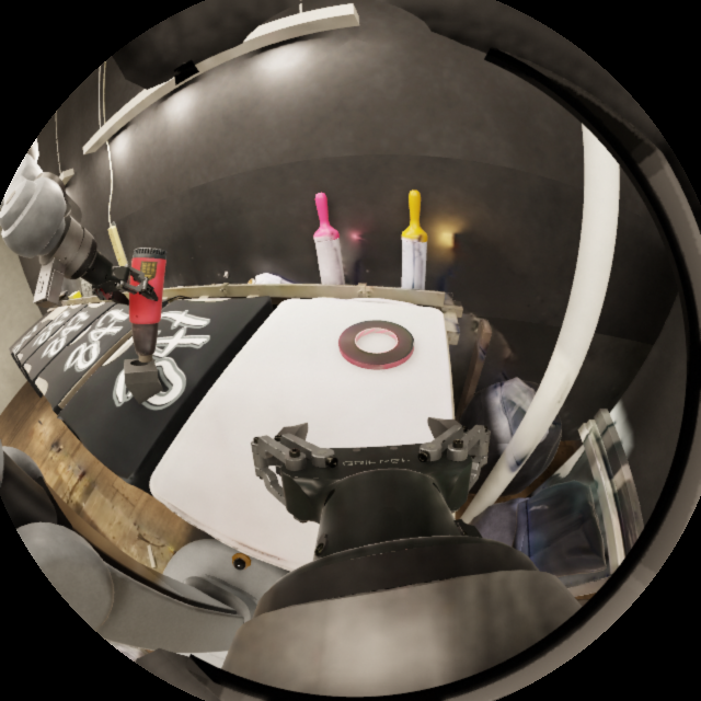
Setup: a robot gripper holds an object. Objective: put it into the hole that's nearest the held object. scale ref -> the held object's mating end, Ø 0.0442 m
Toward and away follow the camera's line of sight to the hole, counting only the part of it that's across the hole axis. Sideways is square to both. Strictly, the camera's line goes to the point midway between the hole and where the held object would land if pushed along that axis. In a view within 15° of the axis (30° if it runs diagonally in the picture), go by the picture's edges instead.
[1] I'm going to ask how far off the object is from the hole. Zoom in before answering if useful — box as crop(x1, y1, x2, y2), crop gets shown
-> crop(90, 260, 200, 370)
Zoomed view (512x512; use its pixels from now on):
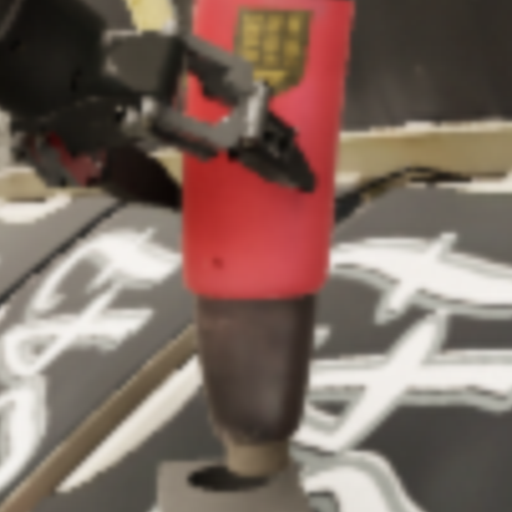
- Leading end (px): [259, 465]
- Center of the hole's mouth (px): [233, 476]
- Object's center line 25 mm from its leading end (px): [256, 412]
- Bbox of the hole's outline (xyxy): [187, 463, 279, 491]
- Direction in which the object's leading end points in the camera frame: [-0.15, 0.97, 0.20]
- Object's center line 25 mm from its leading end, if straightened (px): [257, 411]
